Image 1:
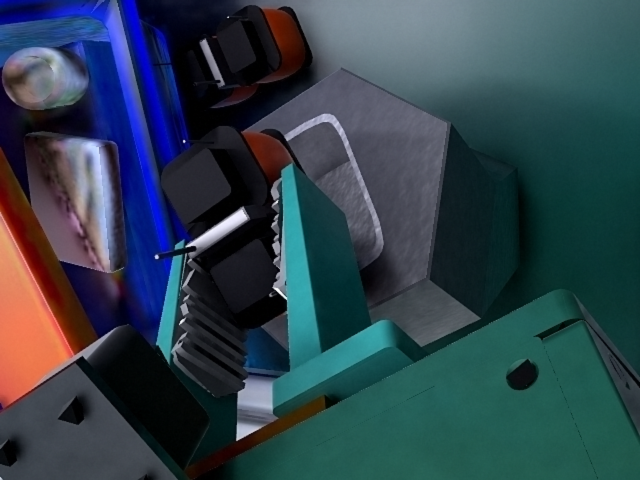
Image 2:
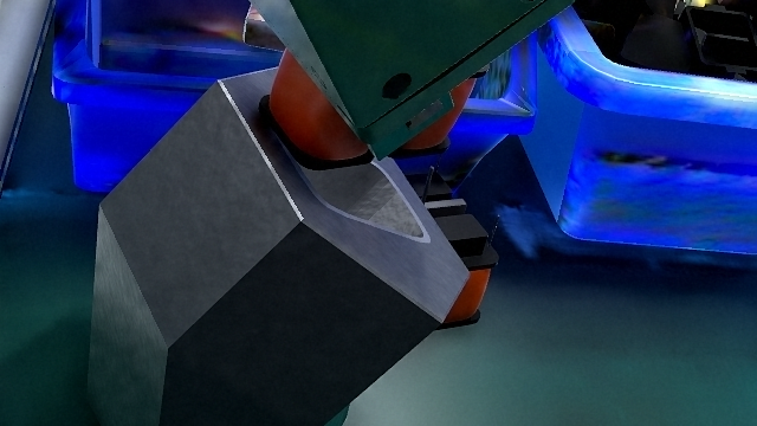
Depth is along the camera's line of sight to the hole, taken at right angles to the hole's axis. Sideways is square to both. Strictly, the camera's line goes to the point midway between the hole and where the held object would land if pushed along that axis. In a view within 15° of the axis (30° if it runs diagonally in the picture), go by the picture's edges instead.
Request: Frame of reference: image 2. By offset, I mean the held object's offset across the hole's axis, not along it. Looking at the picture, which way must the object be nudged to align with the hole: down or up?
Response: Down
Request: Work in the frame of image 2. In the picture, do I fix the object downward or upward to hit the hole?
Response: Fix it downward in the picture.
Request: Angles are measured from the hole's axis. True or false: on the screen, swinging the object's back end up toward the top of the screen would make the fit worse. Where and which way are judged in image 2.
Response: True
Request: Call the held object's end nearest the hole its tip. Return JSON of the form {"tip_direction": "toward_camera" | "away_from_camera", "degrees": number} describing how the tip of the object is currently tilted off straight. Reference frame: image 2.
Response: {"tip_direction": "away_from_camera", "degrees": 20}
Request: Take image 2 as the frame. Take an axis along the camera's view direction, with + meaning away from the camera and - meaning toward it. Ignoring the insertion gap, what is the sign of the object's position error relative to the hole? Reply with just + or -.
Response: -
